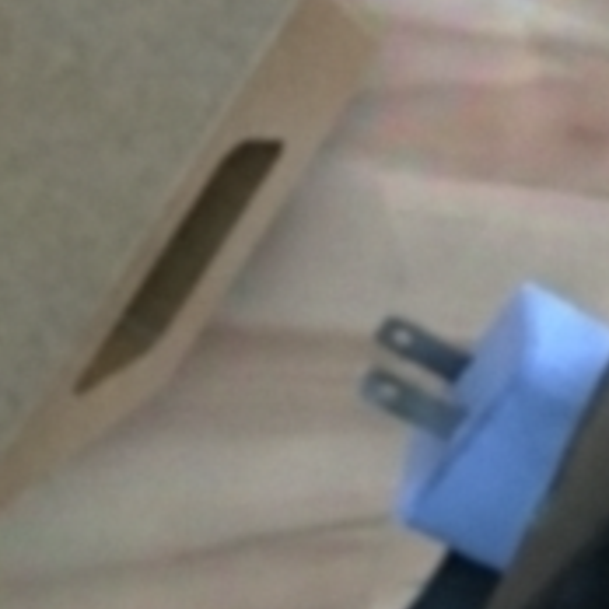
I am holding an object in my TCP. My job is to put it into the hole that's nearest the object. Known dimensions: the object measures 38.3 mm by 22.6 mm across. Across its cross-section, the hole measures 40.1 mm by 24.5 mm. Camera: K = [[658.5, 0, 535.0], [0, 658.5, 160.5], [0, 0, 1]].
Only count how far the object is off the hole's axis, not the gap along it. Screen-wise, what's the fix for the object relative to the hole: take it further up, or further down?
Take it further down on the screen.

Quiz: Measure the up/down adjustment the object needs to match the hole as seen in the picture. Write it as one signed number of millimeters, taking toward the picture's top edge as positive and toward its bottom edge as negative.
-2 mm

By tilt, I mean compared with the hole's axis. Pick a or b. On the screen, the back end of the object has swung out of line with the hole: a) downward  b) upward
b

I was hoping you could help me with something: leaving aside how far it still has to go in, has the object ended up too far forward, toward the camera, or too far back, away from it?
back

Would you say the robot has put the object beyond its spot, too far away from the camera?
Yes

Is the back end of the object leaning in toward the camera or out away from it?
away
